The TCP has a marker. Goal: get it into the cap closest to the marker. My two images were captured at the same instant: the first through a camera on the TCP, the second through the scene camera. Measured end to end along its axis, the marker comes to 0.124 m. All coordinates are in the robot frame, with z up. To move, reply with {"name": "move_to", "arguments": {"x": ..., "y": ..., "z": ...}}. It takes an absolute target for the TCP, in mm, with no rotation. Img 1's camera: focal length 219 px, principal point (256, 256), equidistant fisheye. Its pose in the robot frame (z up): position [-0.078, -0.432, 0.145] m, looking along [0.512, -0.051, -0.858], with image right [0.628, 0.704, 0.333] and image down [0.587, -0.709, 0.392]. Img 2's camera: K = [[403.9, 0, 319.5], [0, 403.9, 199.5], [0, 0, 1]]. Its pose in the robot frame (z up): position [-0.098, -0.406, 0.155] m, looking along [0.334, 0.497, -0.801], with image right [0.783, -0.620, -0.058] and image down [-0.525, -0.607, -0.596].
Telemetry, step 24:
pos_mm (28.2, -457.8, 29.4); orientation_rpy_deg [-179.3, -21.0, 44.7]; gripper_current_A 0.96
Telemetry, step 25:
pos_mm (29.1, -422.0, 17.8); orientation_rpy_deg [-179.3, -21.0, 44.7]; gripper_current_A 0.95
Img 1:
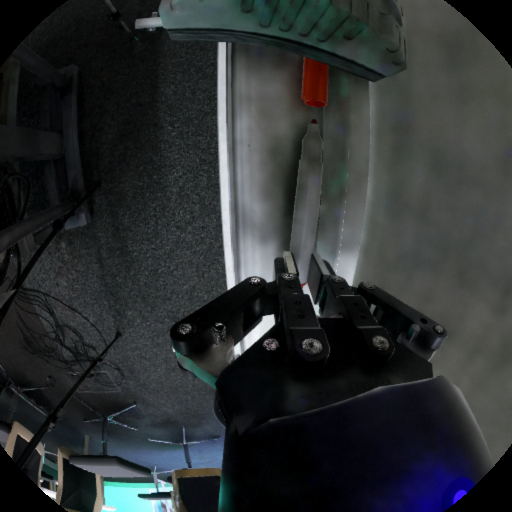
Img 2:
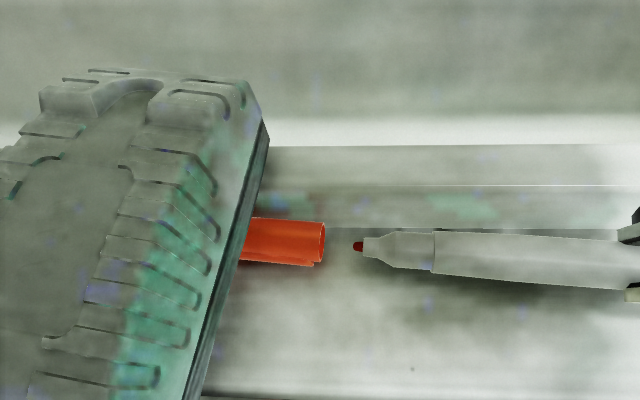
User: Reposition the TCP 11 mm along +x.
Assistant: {"name": "move_to", "arguments": {"x": 40.1, "y": -422.0, "z": 17.8}}
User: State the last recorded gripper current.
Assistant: 0.95 A
